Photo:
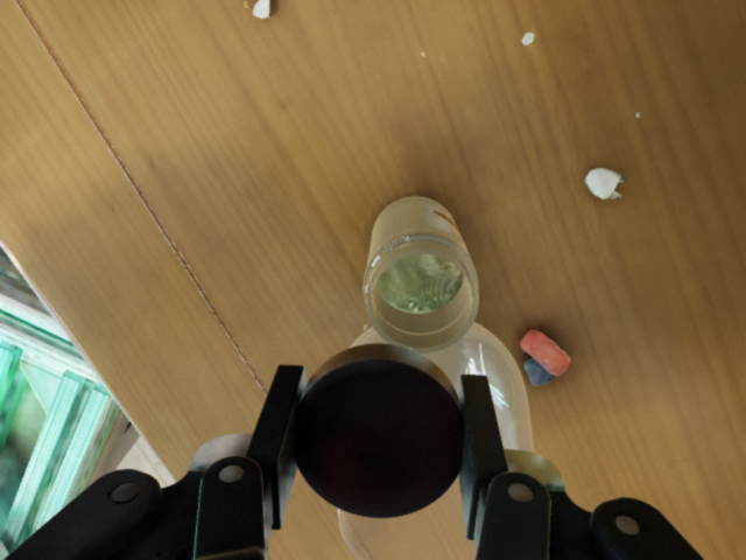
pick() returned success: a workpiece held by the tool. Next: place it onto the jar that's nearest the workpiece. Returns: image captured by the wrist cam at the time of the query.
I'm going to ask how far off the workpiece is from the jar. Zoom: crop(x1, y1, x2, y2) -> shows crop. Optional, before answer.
crop(220, 180, 550, 510)
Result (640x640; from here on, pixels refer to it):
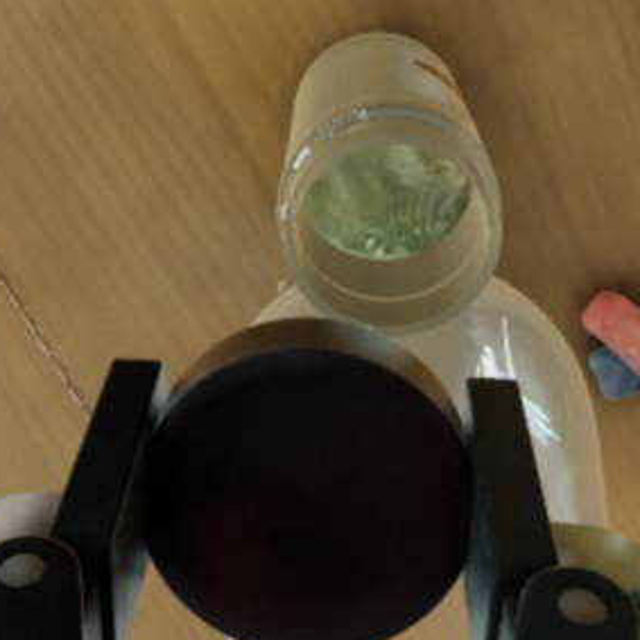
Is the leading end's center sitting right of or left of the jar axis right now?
left
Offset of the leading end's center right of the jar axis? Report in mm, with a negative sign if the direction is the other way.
-13.5
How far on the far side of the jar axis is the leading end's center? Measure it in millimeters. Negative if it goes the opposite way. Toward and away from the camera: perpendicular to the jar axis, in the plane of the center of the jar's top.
15.6
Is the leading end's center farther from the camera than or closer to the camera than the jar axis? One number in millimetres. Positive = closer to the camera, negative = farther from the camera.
-15.6
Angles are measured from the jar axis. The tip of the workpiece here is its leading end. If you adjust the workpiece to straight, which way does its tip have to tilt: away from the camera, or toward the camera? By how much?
Toward the camera, 6 degrees
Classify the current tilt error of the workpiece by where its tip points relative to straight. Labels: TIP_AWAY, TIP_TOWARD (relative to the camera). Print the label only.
TIP_AWAY
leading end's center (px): [309, 465]
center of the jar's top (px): [391, 238]
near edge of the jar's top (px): [390, 132]
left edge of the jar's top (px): [281, 240]
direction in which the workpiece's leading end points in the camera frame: [0.05, -0.24, 0.97]
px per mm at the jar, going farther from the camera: 5.3
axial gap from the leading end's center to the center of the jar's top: 45.2 mm
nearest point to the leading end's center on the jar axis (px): [406, 364]
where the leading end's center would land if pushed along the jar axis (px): [317, 320]
